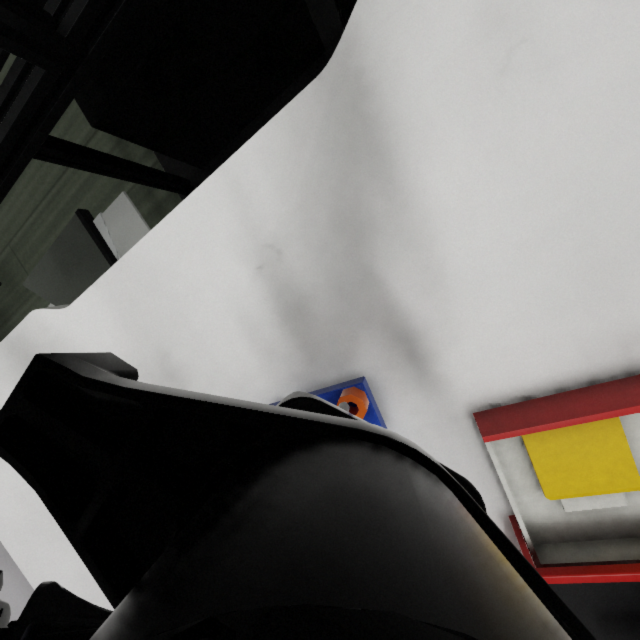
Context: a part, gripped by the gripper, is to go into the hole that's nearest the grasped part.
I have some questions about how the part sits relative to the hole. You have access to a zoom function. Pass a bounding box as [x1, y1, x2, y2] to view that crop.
[310, 360, 410, 460]
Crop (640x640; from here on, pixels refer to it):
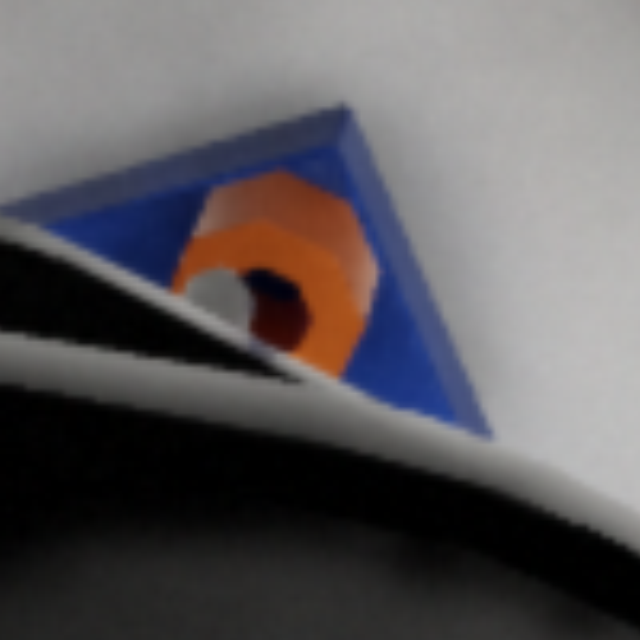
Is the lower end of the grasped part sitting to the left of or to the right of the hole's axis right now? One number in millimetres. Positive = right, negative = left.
-4.8
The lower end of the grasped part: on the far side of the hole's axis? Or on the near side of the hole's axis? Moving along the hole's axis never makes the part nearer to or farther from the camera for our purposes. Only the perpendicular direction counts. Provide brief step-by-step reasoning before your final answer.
Leading end at (223, 281), hole at (262, 312)
Gap along the axis ≈ 10.8 mm
Pushed straight in, it lands at (244, 229)
Its miss has a component of 69.7 px to the near side
Scale that way ≈ 8.3 px/mm
Offset = 69.7 / 8.3 = 8.4 mm
Answer: Near side
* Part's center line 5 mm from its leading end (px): (215, 308)
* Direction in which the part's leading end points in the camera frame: [0.24, -0.24, 0.94]
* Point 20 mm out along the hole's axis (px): (223, 421)
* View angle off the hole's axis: 32°
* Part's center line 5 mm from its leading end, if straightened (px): (212, 307)
